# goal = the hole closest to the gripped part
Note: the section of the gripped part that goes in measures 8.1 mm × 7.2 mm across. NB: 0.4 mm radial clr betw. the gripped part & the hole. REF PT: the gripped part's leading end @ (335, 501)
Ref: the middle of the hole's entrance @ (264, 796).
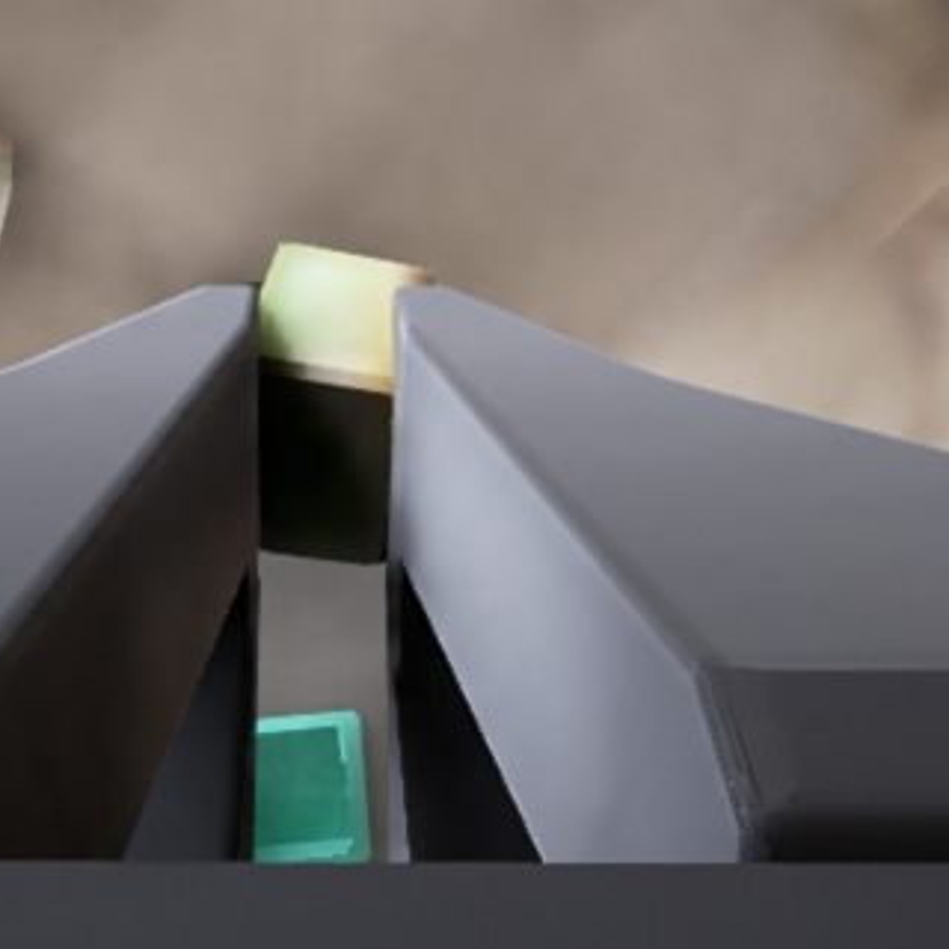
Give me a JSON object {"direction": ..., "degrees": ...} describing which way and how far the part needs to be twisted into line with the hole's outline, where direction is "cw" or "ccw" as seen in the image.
{"direction": "ccw", "degrees": 15}

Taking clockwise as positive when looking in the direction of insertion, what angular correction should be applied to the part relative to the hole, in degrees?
-15°

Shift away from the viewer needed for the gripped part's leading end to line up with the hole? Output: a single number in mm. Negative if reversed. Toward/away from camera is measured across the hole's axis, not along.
-5.5

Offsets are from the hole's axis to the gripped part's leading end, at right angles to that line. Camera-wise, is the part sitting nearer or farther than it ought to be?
farther
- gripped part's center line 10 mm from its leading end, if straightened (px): (314, 325)

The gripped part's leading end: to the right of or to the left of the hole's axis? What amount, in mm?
right, 5.2 mm

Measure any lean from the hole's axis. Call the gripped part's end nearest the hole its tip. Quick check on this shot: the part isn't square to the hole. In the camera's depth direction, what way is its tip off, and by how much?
Away from the camera, 11°
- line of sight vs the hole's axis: 46°
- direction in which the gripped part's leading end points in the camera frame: [-0.02, 0.71, 0.70]
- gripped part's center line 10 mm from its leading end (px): (337, 351)
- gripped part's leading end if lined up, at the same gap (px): (233, 594)
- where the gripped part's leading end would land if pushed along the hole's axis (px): (359, 701)

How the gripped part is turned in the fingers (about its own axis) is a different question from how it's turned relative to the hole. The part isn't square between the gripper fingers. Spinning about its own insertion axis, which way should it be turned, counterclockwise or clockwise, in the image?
counterclockwise
